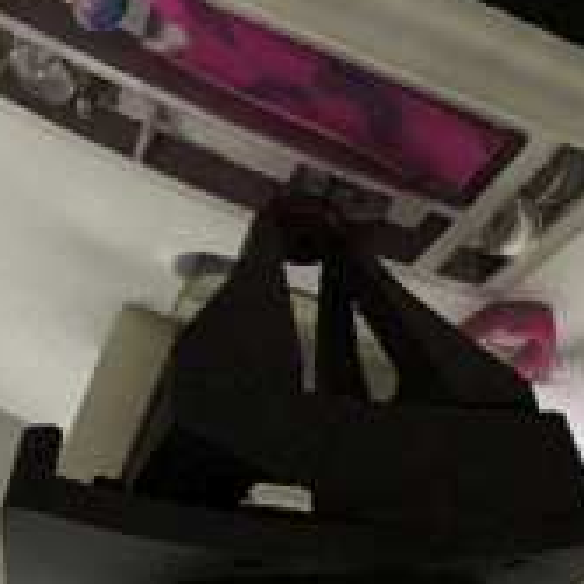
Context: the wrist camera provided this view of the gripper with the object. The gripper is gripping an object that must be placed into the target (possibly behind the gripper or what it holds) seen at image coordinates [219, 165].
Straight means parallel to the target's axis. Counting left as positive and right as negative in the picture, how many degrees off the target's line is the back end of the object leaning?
-8°
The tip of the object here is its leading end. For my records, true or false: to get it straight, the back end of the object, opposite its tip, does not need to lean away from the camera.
False
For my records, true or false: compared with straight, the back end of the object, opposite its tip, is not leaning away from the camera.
True
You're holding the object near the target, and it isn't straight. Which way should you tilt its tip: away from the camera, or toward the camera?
toward
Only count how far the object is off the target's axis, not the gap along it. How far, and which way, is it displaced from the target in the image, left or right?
26.0 mm right
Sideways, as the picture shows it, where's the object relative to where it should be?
Too far right
